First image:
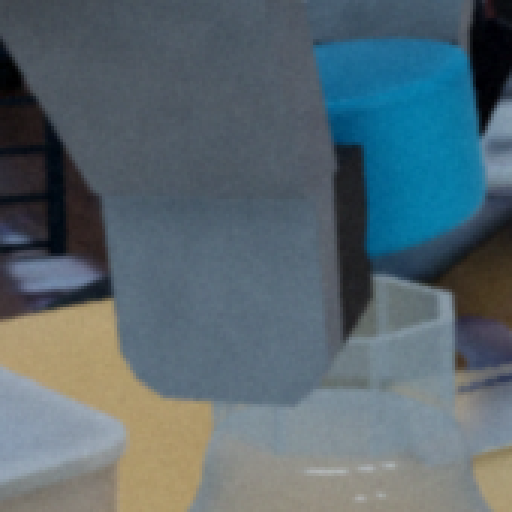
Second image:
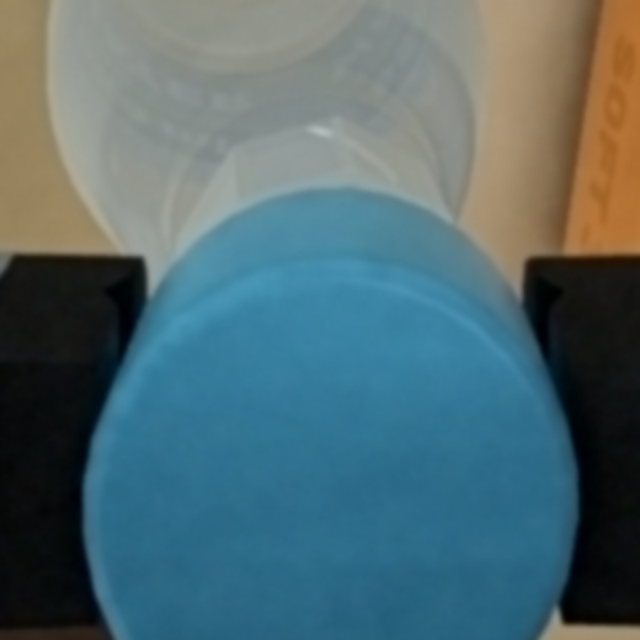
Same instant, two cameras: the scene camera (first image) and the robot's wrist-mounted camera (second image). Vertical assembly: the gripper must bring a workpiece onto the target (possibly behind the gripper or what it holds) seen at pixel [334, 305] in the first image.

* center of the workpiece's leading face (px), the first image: [334, 217]
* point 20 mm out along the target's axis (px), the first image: [331, 109]
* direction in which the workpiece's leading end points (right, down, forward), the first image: [0.15, 0.97, 0.19]
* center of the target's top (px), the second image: [329, 313]
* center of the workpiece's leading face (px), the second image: [333, 387]
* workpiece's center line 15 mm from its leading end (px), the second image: [332, 517]
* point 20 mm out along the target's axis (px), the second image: [366, 483]
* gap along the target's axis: 9.3 mm
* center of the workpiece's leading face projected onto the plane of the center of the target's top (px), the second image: [319, 318]
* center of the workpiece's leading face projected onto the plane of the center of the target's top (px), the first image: [335, 308]
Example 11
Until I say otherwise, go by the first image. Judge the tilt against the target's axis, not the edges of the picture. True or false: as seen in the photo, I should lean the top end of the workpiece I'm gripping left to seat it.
False
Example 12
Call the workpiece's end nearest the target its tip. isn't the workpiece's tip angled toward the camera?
no
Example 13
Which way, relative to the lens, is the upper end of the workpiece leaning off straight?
Toward the lens
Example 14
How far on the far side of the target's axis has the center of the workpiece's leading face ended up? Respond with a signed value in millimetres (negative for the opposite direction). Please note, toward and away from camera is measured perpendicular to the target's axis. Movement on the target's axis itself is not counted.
-0.9
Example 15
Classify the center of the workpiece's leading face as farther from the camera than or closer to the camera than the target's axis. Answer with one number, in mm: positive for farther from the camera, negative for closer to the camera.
-0.9
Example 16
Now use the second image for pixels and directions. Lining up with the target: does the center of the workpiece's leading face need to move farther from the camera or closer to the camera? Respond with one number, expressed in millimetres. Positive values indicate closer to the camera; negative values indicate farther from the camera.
0.2
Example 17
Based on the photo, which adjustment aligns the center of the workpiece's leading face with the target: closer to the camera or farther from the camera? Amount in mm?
closer, 0.2 mm
